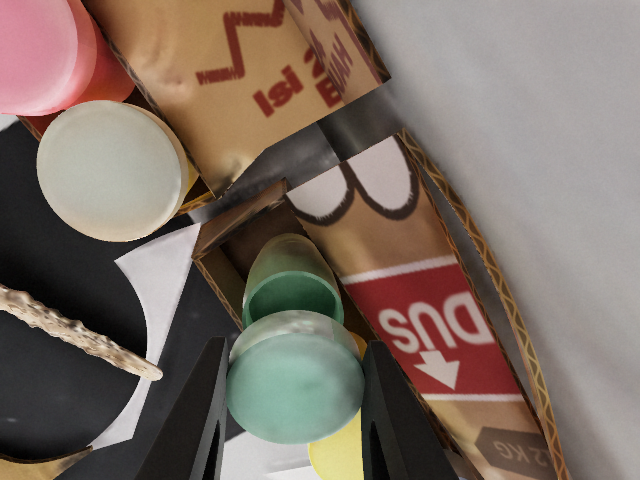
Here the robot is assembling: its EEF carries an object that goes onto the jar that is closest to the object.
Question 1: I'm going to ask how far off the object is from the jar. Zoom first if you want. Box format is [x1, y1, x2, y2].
[130, 230, 380, 480]
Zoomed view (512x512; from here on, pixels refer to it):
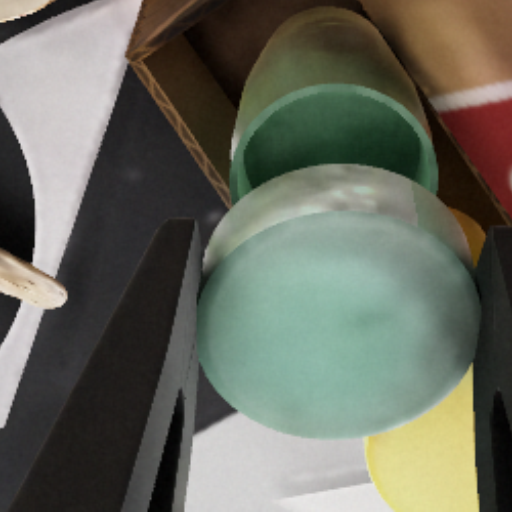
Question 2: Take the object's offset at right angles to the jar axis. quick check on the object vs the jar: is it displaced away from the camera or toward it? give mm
away from the camera, 8 mm
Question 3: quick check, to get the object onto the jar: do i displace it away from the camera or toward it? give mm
toward the camera, 8 mm
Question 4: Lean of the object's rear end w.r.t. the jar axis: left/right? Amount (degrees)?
2° left
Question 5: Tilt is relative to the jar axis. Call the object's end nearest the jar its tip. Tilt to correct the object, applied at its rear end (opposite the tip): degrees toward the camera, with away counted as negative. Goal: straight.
8°
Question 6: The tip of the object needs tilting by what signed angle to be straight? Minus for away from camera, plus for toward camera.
-8°
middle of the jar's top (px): [334, 182]
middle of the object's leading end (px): [338, 278]
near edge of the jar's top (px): [327, 83]
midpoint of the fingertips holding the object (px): [342, 246]
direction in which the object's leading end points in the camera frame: [-0.07, -0.37, 0.93]
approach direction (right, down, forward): [-0.09, -0.24, 0.97]
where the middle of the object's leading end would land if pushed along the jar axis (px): [336, 242]
